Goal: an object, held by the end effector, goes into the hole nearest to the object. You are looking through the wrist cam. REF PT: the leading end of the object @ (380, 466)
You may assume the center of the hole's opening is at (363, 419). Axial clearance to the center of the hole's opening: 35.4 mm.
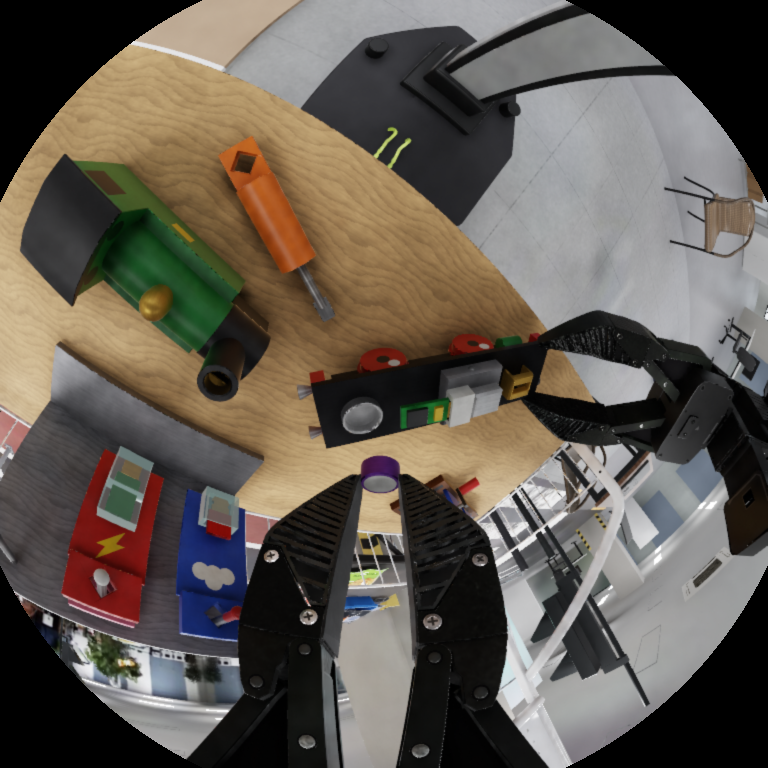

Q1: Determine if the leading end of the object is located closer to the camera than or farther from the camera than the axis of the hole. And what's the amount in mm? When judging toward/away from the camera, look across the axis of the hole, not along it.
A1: 2 mm closer
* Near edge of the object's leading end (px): (376, 454)
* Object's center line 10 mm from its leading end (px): (380, 484)
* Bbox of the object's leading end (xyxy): [361, 454, 399, 476]
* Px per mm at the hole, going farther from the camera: 1.3
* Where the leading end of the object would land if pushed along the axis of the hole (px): (363, 416)
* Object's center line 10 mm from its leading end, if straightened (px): (386, 483)
